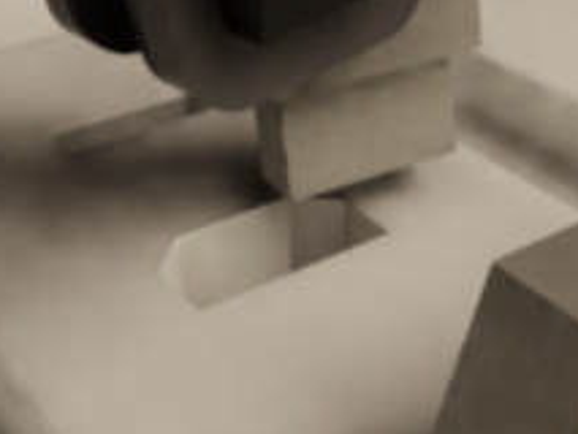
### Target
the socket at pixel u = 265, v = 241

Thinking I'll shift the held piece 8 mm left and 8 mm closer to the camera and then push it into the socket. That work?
Not yet. Swing the held piece's top 5° right and 5° closer to the camera, pivoting on its bottom. Then make that move, and slide it straight in.
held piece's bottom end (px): [355, 160]
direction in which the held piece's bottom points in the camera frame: [0.10, 0.96, 0.26]
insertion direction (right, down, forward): [0.02, 0.94, 0.34]
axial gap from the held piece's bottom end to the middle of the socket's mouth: 3 mm
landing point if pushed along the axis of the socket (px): [355, 189]
